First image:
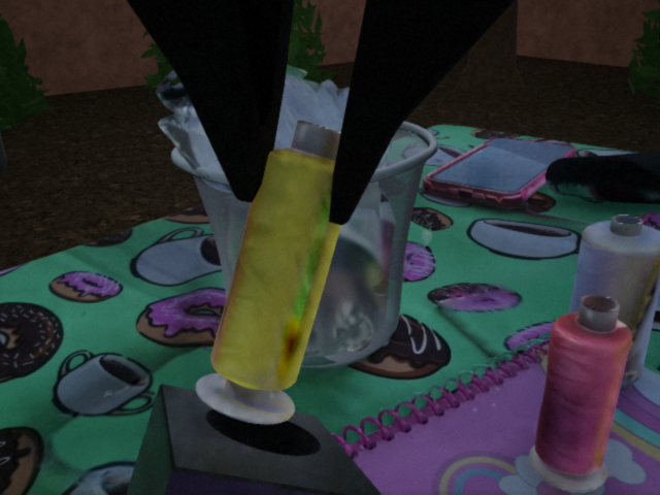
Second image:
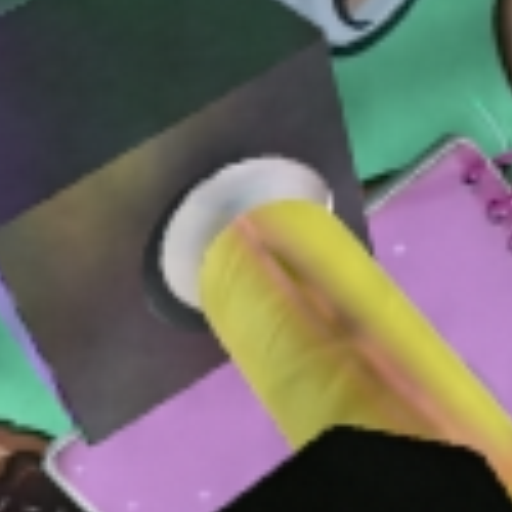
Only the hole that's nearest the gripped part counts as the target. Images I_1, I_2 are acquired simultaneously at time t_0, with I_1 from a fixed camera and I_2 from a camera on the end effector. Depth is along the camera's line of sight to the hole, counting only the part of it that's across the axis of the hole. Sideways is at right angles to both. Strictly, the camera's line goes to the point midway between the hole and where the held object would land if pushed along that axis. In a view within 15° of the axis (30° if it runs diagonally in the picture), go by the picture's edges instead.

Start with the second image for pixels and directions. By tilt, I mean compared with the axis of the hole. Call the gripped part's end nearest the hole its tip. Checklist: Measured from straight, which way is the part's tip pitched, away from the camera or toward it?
The tip is pitched 6° away from the camera.
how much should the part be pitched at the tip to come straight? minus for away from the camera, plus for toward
+6°
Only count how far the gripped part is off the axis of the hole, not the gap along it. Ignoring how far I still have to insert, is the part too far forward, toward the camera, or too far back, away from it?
It's too far forward.
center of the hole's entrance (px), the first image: [263, 429]
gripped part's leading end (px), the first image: [245, 399]
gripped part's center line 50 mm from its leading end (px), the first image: [305, 186]
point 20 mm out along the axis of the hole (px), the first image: [289, 346]
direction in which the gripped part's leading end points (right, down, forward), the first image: [-0.28, 0.95, 0.13]
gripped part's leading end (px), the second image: [246, 235]
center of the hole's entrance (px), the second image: [232, 246]
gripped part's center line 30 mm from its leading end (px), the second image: [361, 387]
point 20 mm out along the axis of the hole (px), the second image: [320, 333]
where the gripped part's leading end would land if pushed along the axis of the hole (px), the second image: [222, 211]
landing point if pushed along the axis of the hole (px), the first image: [237, 424]
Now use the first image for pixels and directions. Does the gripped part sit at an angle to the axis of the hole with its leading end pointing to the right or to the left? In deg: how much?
right, 1°
